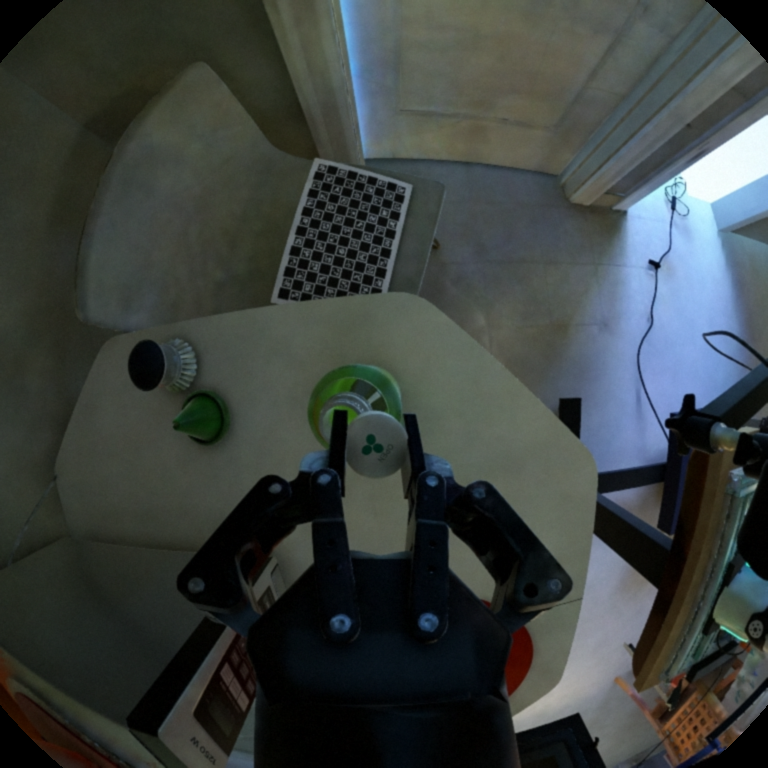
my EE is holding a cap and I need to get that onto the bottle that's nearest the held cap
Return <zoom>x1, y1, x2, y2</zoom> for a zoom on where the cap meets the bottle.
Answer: <zoom>290, 330, 470, 510</zoom>
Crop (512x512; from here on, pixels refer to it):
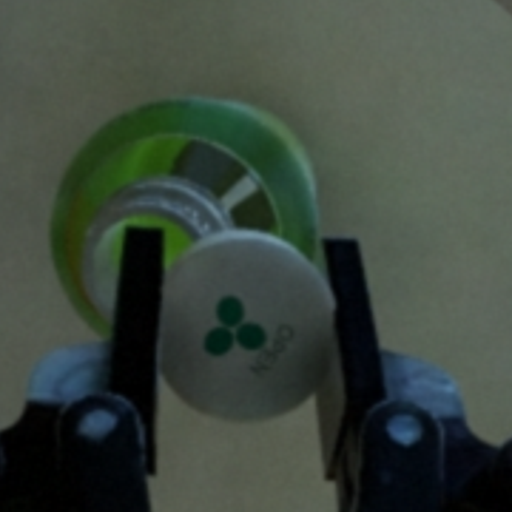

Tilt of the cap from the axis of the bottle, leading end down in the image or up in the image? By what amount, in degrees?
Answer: 2 deg down

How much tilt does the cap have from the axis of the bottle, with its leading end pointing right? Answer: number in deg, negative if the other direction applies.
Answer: -7

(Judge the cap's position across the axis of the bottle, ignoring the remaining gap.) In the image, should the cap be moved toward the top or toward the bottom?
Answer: Top
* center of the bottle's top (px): (146, 270)
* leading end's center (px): (239, 315)
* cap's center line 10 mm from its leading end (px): (243, 325)
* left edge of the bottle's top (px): (80, 269)
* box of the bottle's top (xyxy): [81, 205, 211, 335]
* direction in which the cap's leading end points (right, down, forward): [-0.09, 0.00, 1.00]

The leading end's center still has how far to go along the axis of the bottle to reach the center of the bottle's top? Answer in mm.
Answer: Can't tell exactly from nearly end-on: about 0 to 19 mm. A side view would help.
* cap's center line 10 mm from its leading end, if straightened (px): (235, 327)
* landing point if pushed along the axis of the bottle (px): (243, 302)
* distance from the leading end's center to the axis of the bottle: 19 mm
